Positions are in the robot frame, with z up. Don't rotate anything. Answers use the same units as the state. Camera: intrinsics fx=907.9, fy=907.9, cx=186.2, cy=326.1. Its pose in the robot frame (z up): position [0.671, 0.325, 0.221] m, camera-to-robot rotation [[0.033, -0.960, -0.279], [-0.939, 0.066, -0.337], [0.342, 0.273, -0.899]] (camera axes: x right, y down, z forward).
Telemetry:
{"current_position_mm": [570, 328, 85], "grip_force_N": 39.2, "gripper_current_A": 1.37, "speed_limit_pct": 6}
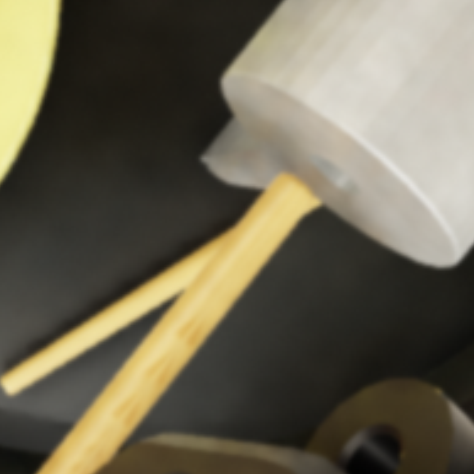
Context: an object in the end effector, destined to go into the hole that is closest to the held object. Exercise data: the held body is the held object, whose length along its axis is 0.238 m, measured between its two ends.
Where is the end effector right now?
[570, 328, 85]
